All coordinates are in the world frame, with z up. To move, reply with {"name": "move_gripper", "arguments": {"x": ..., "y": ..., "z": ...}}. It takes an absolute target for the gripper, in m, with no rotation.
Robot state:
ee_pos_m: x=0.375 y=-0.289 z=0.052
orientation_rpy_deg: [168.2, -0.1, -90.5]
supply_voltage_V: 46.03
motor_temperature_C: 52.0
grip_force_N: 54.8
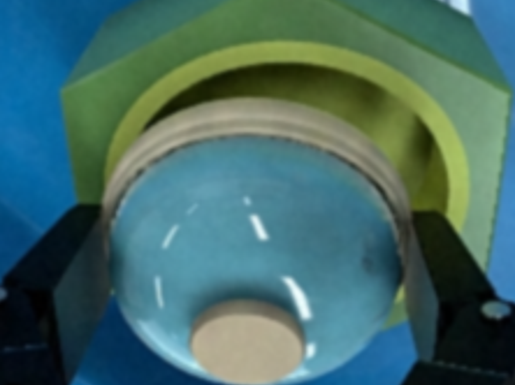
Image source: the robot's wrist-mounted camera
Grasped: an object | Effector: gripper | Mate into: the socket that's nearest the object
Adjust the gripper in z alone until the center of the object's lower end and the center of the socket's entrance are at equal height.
{"name": "move_gripper", "arguments": {"x": 0.375, "y": -0.289, "z": 0.050}}
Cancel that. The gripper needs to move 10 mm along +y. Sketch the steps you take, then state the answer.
Now at x=0.375 y=-0.289 z=0.052
Move by x=0.000 y=0.010 z=0.000
x: 0.375 + 0.000 = 0.375
y: -0.289 + 0.010 = -0.279
z: 0.052 + 0.000 = 0.052
Answer: {"name": "move_gripper", "arguments": {"x": 0.375, "y": -0.279, "z": 0.052}}
